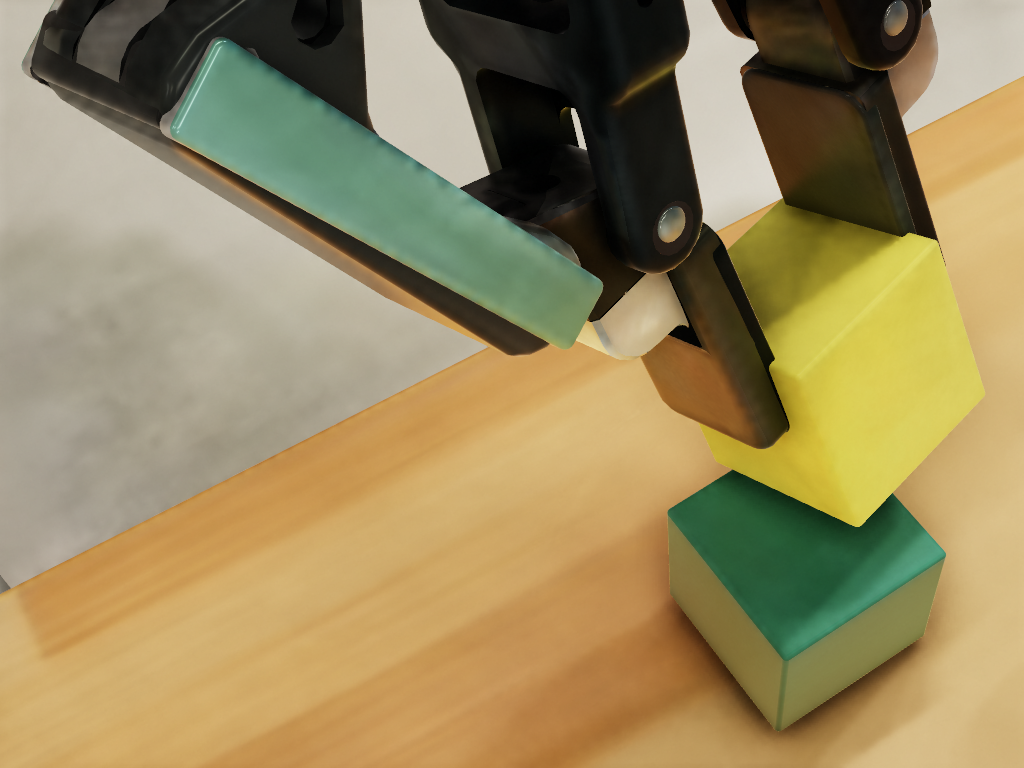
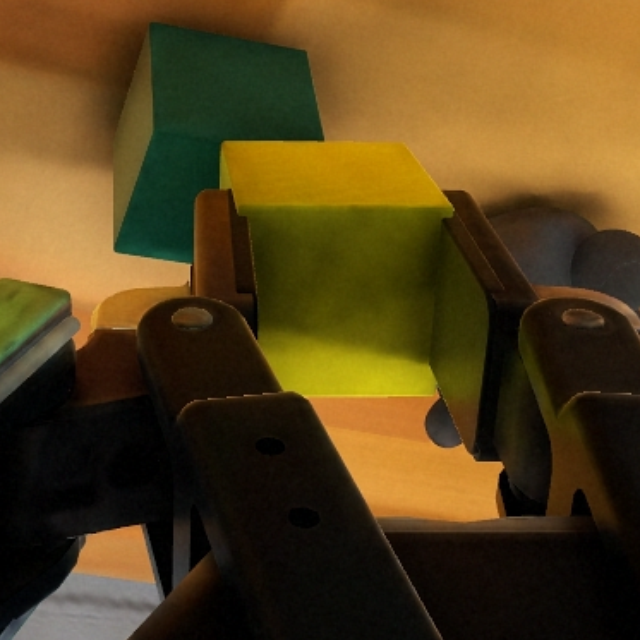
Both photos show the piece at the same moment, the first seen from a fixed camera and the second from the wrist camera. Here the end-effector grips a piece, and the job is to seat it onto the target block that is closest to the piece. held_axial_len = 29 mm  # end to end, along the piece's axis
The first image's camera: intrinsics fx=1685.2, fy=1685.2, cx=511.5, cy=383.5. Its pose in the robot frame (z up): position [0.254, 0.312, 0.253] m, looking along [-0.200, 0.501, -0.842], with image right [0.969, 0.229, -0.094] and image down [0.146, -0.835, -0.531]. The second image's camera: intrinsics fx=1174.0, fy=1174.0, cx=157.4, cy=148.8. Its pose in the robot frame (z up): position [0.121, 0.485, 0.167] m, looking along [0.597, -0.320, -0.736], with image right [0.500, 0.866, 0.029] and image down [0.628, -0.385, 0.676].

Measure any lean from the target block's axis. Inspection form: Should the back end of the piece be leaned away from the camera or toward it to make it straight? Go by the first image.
The back end should be leaned 14° toward the camera.
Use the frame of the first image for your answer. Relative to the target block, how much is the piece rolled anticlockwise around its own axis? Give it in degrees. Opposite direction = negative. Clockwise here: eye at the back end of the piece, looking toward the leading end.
13
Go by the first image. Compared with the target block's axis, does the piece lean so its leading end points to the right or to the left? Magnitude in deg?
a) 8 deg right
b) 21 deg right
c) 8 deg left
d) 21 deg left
b
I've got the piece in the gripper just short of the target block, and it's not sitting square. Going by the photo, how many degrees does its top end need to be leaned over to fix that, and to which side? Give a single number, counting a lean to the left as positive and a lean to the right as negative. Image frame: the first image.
-21°
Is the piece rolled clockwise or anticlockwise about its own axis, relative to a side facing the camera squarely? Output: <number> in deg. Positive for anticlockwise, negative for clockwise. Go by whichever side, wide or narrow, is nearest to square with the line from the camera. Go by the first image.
35
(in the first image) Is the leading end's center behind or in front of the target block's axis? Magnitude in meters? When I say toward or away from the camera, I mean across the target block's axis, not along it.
behind, 0.0136 m
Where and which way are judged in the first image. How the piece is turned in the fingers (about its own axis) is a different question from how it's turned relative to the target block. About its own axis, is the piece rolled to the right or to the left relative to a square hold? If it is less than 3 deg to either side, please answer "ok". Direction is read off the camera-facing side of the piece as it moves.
ok
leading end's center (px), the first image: [848, 430]
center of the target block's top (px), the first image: [804, 531]
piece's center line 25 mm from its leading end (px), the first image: [798, 303]
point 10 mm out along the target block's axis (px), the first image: [808, 498]
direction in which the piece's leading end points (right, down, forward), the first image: [0.39, 0.71, 0.58]
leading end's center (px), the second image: [308, 226]
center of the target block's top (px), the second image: [217, 209]
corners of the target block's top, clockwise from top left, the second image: [153, 129], [331, 160], [274, 279], [111, 254]
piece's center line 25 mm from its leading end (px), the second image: [335, 291]
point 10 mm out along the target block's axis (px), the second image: [222, 253]
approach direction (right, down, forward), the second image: [-0.03, -0.68, 0.74]
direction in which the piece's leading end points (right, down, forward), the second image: [-0.03, -0.30, 0.95]
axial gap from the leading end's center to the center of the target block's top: 0.0075 m
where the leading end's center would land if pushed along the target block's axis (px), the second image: [302, 192]
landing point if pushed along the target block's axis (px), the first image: [844, 455]
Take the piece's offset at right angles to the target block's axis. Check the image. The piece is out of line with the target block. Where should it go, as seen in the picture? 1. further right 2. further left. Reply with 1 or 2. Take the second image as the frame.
2
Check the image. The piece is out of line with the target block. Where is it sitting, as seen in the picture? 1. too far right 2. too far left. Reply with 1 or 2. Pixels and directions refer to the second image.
1
